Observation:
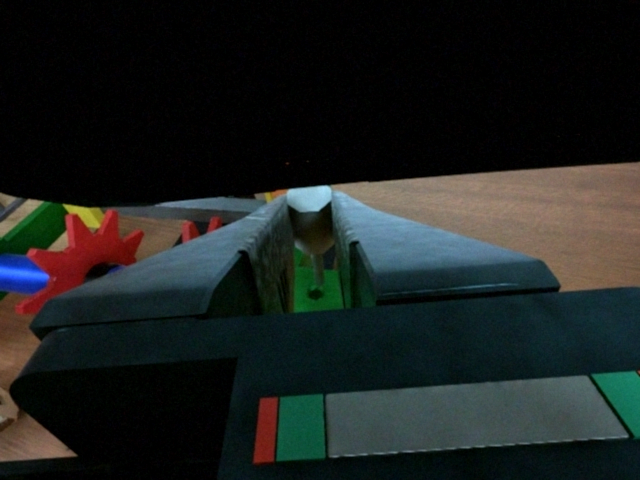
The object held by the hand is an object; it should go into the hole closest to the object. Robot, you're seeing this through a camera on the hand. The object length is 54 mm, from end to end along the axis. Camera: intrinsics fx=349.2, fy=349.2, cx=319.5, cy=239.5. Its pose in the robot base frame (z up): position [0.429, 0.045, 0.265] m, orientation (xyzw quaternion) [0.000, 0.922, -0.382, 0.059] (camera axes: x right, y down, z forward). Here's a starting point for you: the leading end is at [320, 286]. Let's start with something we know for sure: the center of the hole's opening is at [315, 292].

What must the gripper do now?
Swing the object's top 6° away from the camera, pivoting on its leading end. Move the object 0.0029 m left. Then guide it straight in.
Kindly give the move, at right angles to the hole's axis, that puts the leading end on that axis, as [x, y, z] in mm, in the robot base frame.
[2.9, 0.3, 0.0]
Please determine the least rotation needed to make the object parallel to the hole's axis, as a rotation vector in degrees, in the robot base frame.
[6, 2, 0]
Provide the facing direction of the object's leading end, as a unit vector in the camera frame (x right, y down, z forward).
[0.07, 0.63, 0.77]
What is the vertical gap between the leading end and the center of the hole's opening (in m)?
0.0045
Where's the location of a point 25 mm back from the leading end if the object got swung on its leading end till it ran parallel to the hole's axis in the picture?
[313, 246]
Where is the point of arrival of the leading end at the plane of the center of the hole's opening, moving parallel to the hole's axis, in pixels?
[321, 292]
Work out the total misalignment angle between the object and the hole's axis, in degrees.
6
